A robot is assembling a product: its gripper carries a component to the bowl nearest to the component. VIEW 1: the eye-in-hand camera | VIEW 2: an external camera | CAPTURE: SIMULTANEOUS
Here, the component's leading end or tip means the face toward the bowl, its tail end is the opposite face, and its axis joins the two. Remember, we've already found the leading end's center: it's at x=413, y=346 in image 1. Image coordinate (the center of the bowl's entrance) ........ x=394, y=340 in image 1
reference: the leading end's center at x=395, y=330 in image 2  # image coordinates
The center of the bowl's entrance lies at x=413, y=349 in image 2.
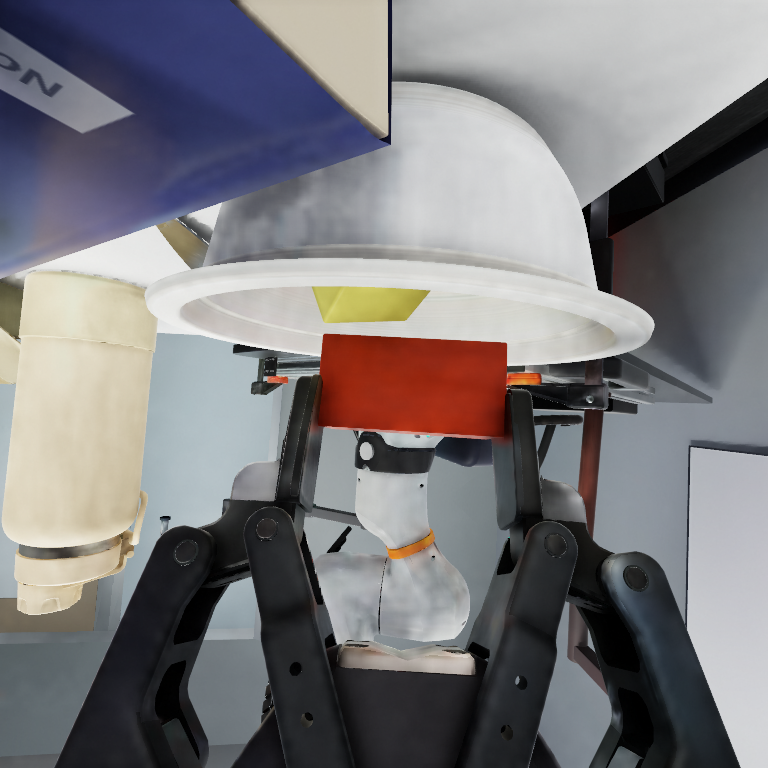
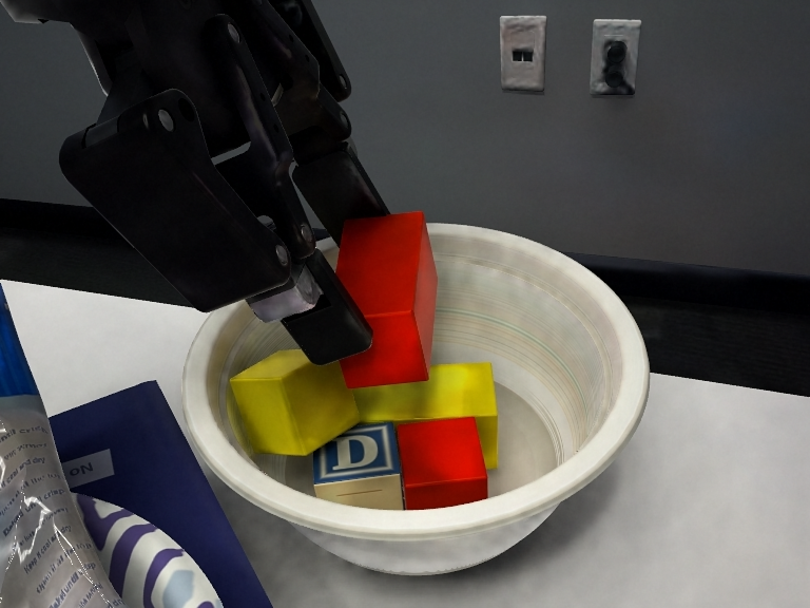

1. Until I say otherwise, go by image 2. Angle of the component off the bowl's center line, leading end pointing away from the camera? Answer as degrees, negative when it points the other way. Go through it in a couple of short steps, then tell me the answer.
If it were straight, the component would be seen about 51° from end-on
It's seen about 51° from end-on
Its tail end leans 51 - 51 = 0°
Final answer: 0

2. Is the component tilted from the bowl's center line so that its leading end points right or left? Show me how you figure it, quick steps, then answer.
Leading end at x=395, y=330
20 mm back along its center line: x=385, y=284
If it were straight, that would be at x=391, y=284
The difference has a component of 5.7 px left
At about 3.0 px/mm, that's 5.7 / 3.0 = 1.9 mm
Its tail end leans asin(1.9 / 20) = 5° that way, so its leading end points right
Final answer: right

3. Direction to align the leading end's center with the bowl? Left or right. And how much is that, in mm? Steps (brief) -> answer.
Leading end at x=395, y=330, bowl at x=413, y=349
Gap along the axis ≈ 2.8 mm
Pushed straight in, it lands at x=396, y=336
Its miss has a component of 16.0 px left
Scale that way ≈ 2.9 px/mm
Offset = 16.0 / 2.9 = 5.5 mm
Final answer: right, 5.5 mm

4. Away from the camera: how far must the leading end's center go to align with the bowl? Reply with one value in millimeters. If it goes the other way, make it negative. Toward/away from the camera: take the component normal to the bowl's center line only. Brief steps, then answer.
Image 2: leading end at x=395, y=330, bowl at x=413, y=349
Image 1: leading end at x=413, y=346, bowl at x=394, y=340
Let g be the gap along the axis, d the offset away from image 2's camera, and s the offset to the right in image 2
s ≈ -5.5 mm
In image 2 it looks 7.0 mm out along the axis: 0.76 g + 0.65 d + 0.01 s = 7.0
In image 1 it looks 6.7 mm across the axis (right is positive): 0.99 d + 0.14 s = 6.7
Solving: g = 2.8 mm, d = 7.5 mm
Final answer: -7.5

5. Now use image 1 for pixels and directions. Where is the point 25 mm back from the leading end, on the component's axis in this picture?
x=409, y=419

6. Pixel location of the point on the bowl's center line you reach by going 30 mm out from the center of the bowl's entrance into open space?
x=388, y=424

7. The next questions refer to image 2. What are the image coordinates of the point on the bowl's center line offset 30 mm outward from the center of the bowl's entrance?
x=407, y=278

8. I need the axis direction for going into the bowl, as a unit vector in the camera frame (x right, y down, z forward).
[0.06, 0.79, 0.61]

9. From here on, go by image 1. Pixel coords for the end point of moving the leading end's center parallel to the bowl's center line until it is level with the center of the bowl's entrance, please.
x=413, y=338
